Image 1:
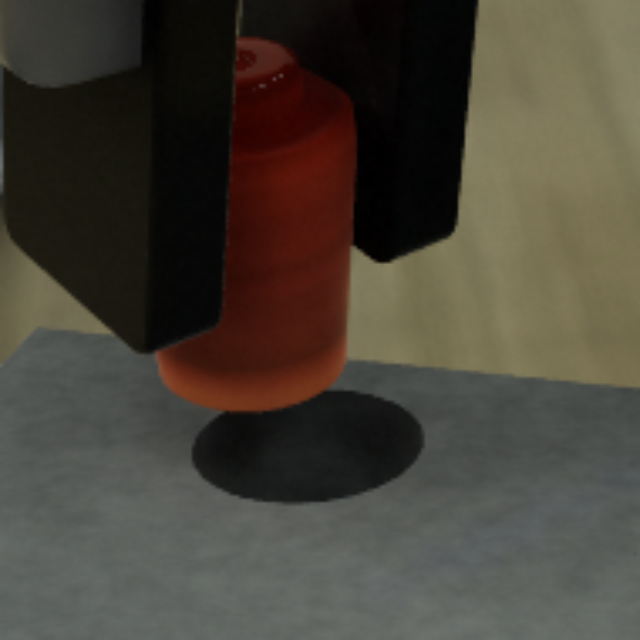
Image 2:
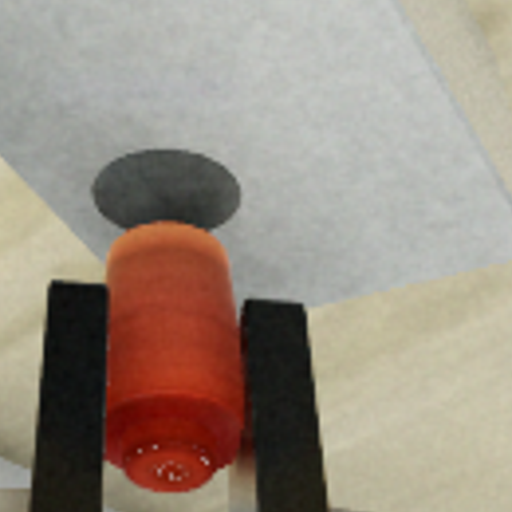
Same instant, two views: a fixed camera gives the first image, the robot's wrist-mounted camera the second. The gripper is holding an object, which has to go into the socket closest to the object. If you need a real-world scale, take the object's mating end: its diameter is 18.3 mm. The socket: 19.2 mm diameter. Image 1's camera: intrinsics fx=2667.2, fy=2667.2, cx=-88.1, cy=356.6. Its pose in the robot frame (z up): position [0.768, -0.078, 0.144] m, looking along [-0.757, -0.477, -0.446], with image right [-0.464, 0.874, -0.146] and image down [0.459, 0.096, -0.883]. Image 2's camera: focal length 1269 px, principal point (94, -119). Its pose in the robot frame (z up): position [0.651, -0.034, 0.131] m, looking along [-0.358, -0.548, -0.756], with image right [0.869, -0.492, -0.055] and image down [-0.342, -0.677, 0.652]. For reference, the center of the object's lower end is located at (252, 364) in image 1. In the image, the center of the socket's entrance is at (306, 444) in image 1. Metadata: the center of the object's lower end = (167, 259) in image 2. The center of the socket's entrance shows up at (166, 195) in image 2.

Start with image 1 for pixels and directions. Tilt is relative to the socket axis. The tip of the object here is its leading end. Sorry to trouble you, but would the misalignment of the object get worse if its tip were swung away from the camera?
Yes

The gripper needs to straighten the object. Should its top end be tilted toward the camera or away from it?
away

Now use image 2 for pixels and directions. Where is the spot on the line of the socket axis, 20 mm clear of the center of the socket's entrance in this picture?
(164, 339)

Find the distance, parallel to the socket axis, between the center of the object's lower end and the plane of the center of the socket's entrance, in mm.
5.6 mm

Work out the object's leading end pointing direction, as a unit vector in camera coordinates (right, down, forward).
[0.04, -0.60, 0.80]

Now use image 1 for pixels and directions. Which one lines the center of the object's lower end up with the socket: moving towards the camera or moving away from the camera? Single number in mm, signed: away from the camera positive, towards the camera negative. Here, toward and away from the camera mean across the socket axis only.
-4.5

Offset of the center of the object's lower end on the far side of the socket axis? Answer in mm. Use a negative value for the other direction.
+4.5

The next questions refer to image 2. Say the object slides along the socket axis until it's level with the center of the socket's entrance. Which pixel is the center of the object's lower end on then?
(167, 222)

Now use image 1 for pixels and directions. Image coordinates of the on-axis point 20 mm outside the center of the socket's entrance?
(286, 227)

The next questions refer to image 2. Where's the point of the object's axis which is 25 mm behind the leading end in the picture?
(168, 445)

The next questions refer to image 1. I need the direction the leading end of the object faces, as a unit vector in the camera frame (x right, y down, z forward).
[0.12, 0.85, 0.50]

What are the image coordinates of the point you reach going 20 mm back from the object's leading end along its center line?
(237, 152)

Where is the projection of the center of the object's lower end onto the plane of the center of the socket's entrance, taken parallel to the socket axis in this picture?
(258, 422)

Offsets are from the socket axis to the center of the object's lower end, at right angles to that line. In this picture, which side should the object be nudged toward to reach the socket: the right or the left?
It should be nudged toward the right.

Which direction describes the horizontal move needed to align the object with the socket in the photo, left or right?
Right
